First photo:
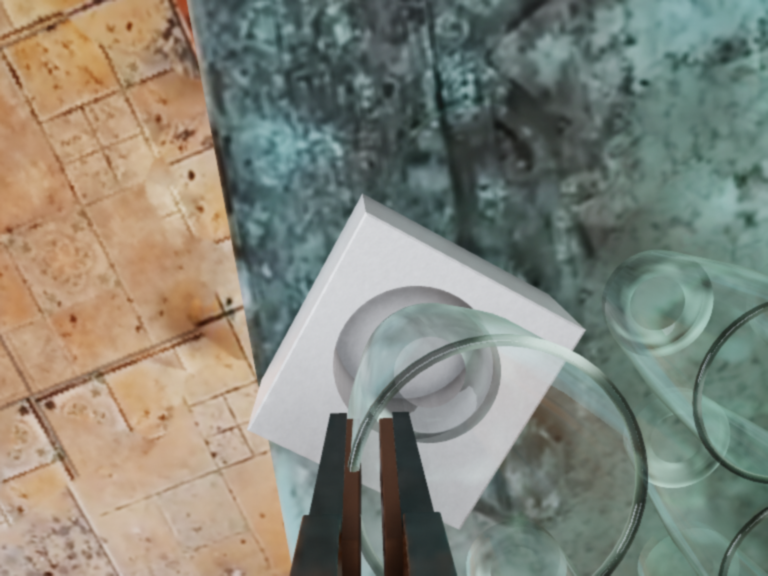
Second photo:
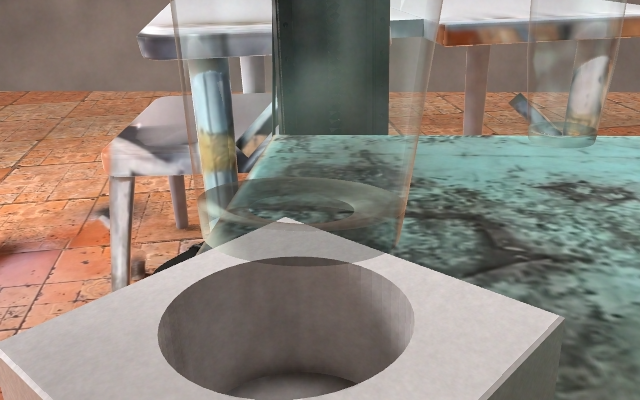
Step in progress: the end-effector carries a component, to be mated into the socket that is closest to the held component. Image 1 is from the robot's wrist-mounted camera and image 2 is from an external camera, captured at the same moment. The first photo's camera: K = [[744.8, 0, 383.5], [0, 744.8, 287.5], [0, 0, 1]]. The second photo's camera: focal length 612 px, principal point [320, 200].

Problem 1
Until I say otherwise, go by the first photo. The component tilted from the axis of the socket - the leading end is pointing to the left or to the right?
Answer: Left
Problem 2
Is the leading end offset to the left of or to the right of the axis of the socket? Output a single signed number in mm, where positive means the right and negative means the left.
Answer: 4.1
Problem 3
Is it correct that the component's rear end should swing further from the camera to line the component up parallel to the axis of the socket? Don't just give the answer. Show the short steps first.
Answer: Leading end at [427, 368]
50 mm back along its center line: [453, 409]
If it were straight, that would be at [447, 432]
The difference has a component of 19.9 px nearer to the camera
At about 3.36 px/mm, that's 19.9 / 3.36 = 5.9 mm
Its rear end leans asin(5.9 / 50) = 7° that way, so its leading end points further from the camera
Final answer: Yes
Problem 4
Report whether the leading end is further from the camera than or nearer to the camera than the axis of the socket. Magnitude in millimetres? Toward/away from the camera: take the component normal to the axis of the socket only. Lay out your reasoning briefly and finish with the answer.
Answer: The first photo: leading end at [427, 368], socket at [414, 364]
The second photo: leading end at [301, 231], socket at [287, 314]
Let g be the gap along the axis, d the offset away from the first photo's camera, and s the offset to the right in the first photo
s ≈ 4.1 mm
In the first photo it looks 2.4 mm out along the axis: 0.35 g + 0.93 d - 0.02 s = 2.4
In the second photo it looks 18.5 mm out along the axis: 0.84 g - 0.54 d - 0.03 s = 18.5
Solving: g = 19.2 mm, d = -4.6 mm
Final answer: Nearer, 4.6 mm
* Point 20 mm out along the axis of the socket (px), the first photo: [419, 385]
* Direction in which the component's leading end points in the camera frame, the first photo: [-0.08, -0.11, 0.99]
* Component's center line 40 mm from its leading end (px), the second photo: [306, 53]
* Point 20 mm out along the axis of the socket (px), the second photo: [282, 237]
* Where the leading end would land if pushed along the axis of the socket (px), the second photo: [304, 303]
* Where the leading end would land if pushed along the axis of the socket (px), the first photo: [421, 350]
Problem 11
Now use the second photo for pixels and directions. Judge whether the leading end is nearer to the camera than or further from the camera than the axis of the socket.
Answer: Further
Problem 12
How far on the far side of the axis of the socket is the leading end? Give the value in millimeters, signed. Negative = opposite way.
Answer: 4.5
